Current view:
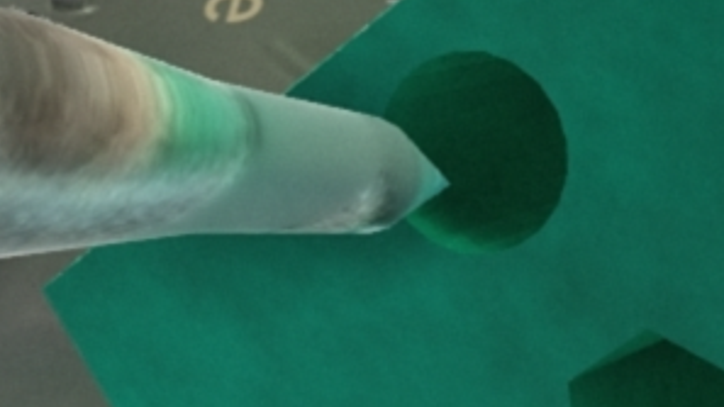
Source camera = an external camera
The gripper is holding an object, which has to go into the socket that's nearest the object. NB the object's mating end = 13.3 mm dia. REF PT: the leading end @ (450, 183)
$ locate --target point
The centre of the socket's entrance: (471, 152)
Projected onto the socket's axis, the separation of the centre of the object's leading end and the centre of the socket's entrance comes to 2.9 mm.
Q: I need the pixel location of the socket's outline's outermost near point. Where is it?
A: (563, 127)

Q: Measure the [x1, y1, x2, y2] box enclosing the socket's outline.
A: [379, 51, 567, 253]

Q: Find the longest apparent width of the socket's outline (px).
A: 206

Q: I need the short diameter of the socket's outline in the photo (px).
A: 184

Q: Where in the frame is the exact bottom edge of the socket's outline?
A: (500, 252)

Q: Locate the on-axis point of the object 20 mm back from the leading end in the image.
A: (265, 163)

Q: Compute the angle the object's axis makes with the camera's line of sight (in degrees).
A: 37

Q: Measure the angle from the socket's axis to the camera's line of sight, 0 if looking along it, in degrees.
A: 27

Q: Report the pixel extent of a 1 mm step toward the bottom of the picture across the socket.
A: 14.0

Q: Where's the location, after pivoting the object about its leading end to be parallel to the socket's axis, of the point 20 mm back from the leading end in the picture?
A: (312, 221)

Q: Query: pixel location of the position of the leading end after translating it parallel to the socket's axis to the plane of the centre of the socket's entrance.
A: (468, 178)

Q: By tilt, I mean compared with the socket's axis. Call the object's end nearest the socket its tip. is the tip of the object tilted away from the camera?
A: no

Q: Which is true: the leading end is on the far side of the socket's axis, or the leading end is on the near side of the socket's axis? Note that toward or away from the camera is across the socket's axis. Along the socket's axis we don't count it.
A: far side

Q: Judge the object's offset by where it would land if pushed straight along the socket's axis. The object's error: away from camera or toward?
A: Away from the camera.

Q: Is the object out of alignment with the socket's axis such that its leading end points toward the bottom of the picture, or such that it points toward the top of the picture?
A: down

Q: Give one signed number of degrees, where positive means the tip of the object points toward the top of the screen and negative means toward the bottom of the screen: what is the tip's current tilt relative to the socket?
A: -13

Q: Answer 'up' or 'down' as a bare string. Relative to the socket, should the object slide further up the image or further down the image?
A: up

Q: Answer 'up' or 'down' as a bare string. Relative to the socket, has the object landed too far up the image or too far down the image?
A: down
